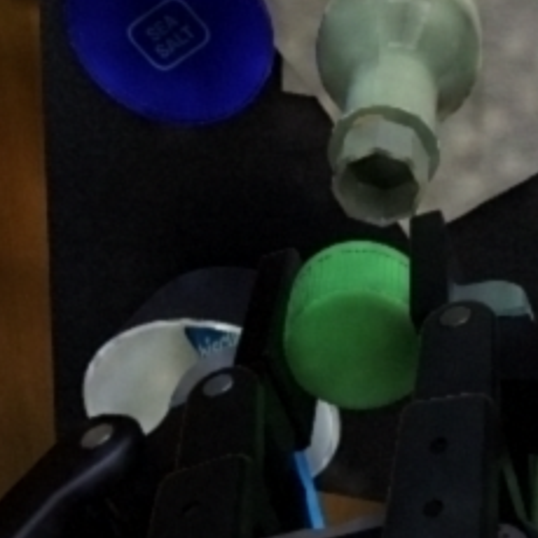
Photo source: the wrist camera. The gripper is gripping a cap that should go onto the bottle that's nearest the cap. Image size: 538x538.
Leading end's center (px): (360, 302)
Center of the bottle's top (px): (378, 187)
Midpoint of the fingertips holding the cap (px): (368, 276)
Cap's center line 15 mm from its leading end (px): (358, 349)
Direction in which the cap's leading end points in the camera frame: [-0.01, -0.37, 0.93]
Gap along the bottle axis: 3.38 cm
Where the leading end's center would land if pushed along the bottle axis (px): (377, 197)
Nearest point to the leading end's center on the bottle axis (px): (361, 291)
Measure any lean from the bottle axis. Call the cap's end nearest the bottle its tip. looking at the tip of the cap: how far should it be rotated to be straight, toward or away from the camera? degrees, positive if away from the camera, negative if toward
-11°
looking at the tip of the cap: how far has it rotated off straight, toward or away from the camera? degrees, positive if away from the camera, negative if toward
+11°
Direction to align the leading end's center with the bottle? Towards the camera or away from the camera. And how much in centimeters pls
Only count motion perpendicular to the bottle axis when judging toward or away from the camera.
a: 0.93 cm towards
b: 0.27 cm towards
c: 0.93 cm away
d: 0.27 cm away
b
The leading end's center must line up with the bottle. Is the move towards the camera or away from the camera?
Towards
